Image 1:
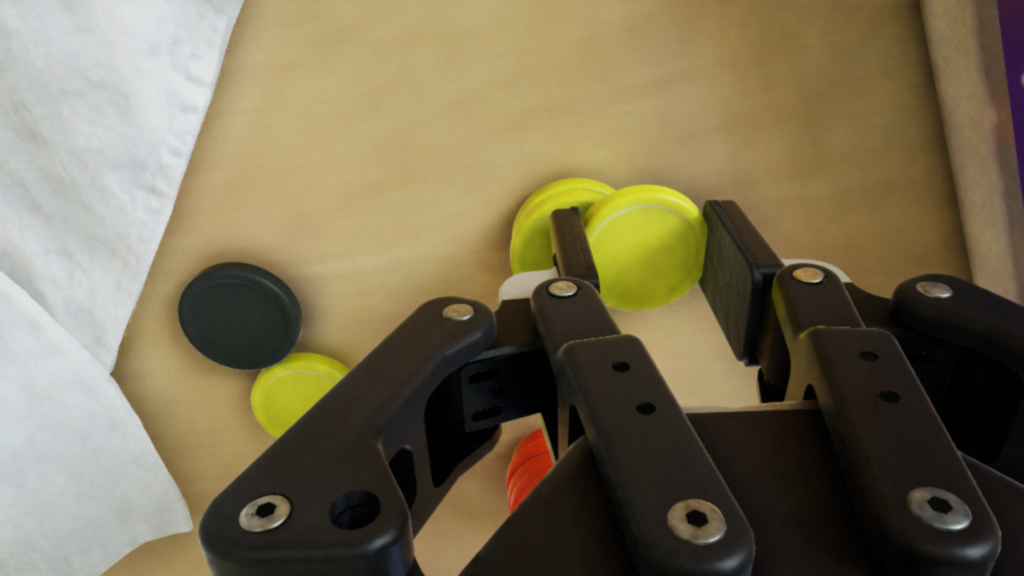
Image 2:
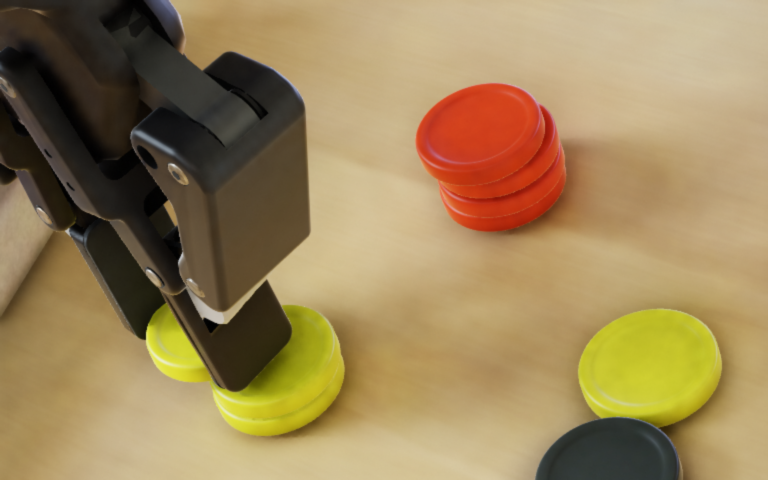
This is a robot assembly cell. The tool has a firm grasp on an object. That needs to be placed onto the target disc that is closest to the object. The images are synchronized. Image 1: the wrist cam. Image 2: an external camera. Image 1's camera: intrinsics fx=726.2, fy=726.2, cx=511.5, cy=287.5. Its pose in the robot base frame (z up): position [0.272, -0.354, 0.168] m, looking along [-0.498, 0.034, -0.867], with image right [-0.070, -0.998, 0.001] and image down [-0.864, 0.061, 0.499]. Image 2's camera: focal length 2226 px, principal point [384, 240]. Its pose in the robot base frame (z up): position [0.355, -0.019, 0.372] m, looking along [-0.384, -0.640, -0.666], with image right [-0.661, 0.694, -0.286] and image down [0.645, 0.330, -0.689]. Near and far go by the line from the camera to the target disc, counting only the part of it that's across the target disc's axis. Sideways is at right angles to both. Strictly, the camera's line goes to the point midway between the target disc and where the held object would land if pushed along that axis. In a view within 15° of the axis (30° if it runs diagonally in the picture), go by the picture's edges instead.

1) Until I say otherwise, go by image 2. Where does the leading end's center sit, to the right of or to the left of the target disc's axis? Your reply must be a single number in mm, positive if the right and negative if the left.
-9.7
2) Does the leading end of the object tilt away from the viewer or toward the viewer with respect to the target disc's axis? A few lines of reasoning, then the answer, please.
Leading end at [215, 336]
10 mm back along its center line: [202, 306]
If it were straight, that would be at [201, 308]
The difference has a component of 1.1 px away from the viewer
At about 2.81 px/mm, that's 1.1 / 2.81 = 0.4 mm
Its rear end leans asin(0.4 / 10) = 2° that way, so its leading end points toward the viewer
Answer: toward
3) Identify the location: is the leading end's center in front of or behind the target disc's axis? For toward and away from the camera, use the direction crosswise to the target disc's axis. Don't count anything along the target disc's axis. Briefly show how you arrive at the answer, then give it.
Image 2: leading end at [215, 336], target disc at [269, 352]
Image 1: leading end at [638, 244], target disc at [576, 259]
Let g be the gap along the axis, d the offset away from image 2's camera, and s the offset to the right in image 2
s ≈ -9.7 mm
In image 2 it looks 9.3 mm out along the axis: 0.73 g + 0.68 d + 0.01 s = 9.3
In image 1 it looks 15.1 mm across the axis (right is positive): 0.85 d - 0.53 s = 15.1
Solving: g = 2.0 mm, d = 11.7 mm
Answer: behind
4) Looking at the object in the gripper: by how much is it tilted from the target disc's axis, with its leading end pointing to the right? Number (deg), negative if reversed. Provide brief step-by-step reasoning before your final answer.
Leading end at [215, 336]
10 mm back along its center line: [202, 306]
If it were straight, that would be at [201, 308]
The difference has a component of 1.9 px to the right
At about 4.26 px/mm, that's 1.9 / 4.26 = 0.4 mm
Its rear end leans asin(0.4 / 10) = 2° that way, so its leading end points to the left
Answer: -2
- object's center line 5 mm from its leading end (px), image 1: [642, 255]
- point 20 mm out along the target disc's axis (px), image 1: [583, 301]
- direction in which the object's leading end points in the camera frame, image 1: [-0.02, -0.55, 0.84]
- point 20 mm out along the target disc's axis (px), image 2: [242, 295]
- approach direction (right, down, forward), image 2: [0.29, 0.69, 0.67]
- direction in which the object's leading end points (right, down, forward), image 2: [0.26, 0.73, 0.63]
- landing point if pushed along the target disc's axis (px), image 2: [218, 340]
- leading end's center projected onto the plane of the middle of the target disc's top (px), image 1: [637, 241]
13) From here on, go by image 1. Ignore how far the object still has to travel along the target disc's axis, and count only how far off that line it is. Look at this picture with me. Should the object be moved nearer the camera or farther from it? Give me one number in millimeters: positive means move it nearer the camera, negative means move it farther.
-0.6 mm
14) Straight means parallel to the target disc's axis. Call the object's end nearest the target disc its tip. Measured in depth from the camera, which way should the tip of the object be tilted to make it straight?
Away from the camera
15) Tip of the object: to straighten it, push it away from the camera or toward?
Away
